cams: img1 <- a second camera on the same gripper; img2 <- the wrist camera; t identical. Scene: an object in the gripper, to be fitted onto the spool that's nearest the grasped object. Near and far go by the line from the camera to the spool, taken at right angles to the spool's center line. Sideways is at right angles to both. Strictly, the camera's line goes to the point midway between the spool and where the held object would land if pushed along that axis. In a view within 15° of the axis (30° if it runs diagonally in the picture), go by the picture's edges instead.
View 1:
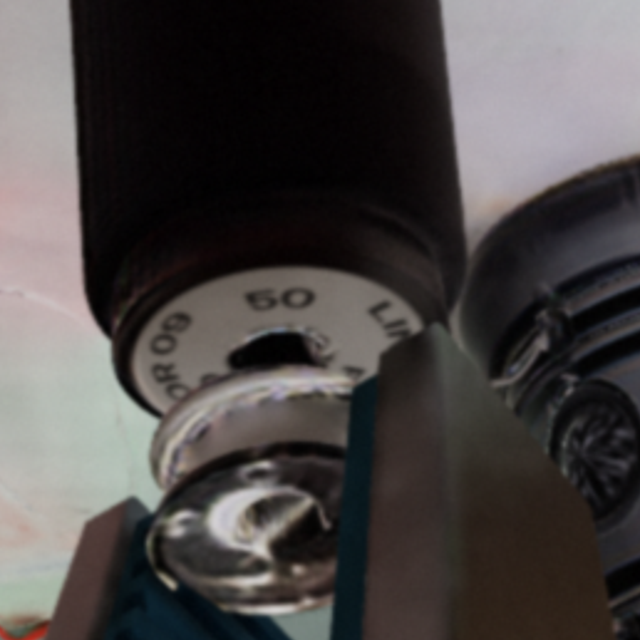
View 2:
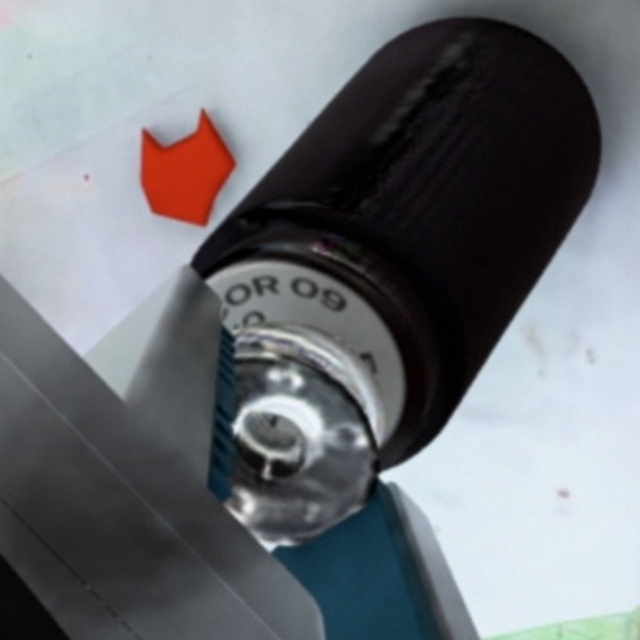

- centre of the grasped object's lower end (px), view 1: [271, 444]
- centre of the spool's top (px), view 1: [281, 356]
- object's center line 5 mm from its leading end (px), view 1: [277, 492]
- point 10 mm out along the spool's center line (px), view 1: [287, 450]
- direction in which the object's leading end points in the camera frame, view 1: [-0.07, -0.65, 0.76]
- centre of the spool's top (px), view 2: [291, 373]
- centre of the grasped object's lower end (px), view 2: [286, 406]
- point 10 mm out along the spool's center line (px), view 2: [261, 410]
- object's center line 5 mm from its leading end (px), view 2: [277, 430]
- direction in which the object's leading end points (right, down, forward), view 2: [0.28, -0.38, 0.88]
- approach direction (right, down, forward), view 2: [0.41, -0.32, 0.85]
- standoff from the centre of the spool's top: 11.5 mm
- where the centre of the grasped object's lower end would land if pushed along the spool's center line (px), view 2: [318, 363]
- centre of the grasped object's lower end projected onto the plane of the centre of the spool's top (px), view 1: [264, 334]

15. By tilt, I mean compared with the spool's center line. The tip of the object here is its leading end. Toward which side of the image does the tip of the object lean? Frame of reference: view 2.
Left

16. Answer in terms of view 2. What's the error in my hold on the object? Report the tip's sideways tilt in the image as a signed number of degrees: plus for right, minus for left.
-8°

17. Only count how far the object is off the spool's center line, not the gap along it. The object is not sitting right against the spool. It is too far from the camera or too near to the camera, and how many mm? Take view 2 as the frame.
Too near to the camera, by 3.4 mm.

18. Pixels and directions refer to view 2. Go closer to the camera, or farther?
Farther.
